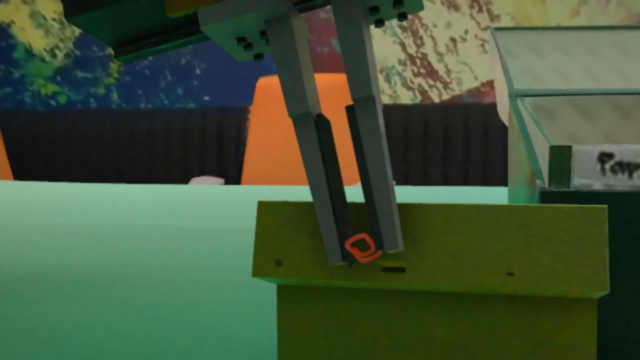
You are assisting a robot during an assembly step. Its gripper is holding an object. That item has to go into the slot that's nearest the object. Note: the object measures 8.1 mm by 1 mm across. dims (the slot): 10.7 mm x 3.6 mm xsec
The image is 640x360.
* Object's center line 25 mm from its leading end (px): [356, 239]
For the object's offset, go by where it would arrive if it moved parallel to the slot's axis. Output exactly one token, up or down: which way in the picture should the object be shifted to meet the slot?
down
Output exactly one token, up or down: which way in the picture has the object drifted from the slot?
up
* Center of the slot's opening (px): [389, 266]
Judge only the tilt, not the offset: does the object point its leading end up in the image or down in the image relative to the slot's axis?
Down
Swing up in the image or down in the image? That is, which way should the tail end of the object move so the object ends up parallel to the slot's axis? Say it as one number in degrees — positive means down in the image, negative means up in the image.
+5
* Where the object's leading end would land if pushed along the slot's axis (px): [376, 260]
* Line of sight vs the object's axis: 16 degrees
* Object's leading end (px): [373, 258]
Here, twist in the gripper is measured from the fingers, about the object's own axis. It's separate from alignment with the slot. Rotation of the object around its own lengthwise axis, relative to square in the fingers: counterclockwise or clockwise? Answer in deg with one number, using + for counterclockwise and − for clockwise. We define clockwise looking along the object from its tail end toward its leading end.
+15
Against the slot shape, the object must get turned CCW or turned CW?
CW
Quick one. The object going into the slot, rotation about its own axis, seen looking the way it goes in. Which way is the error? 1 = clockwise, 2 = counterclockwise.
2
